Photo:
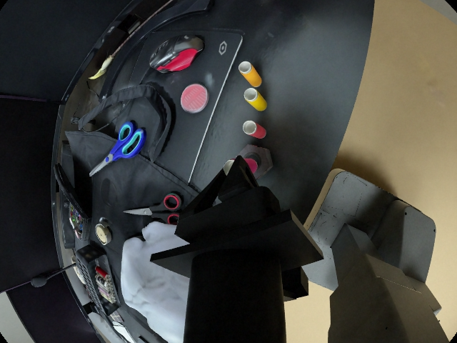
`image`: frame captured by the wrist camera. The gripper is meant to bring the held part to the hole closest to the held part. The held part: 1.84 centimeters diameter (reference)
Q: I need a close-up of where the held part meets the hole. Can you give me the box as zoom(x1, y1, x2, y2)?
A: zoom(210, 130, 310, 230)
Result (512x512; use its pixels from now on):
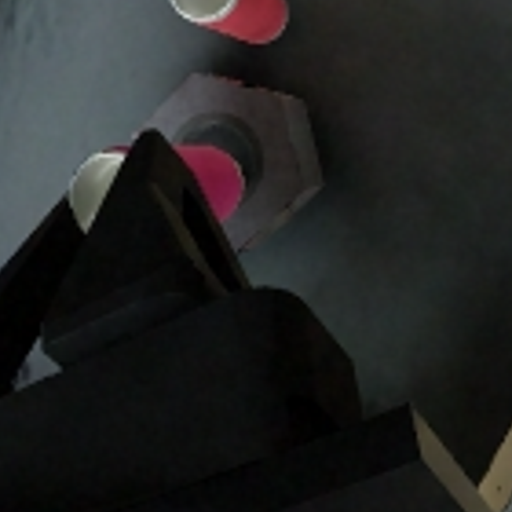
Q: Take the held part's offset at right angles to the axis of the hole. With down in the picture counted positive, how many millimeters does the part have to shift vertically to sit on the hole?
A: -5 mm
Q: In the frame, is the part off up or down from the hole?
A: down
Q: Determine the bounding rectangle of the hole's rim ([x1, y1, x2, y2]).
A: [176, 121, 254, 203]
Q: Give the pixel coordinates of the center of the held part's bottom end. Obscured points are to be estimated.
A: (209, 184)
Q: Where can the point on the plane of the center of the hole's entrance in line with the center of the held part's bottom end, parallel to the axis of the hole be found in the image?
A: (236, 180)
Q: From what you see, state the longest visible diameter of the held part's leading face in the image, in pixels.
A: 72
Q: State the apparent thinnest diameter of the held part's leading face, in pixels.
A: 68
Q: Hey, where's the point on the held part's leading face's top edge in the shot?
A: (205, 148)
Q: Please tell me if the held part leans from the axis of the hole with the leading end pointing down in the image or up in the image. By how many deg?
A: Hard to tell from this view: somewhere between 31.0 degrees up and 12.0 degrees down. A closer look or another angle would help.
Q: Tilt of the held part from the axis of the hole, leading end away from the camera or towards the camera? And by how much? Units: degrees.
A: Unclear from this view: somewhere between 39.0 degrees towards and 4.0 degrees away. A closer look or another angle would help.
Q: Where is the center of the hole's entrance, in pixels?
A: (214, 162)
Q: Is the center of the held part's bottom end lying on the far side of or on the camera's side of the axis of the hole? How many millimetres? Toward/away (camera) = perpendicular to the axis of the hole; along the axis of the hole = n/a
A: 5 mm to the camera's side
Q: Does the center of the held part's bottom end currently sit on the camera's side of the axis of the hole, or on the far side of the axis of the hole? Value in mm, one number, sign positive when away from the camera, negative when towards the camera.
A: -5
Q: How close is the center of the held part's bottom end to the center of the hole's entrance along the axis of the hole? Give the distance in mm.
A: Hard to tell at this size: roughly 5 to 32 mm. A closer look would settle it.
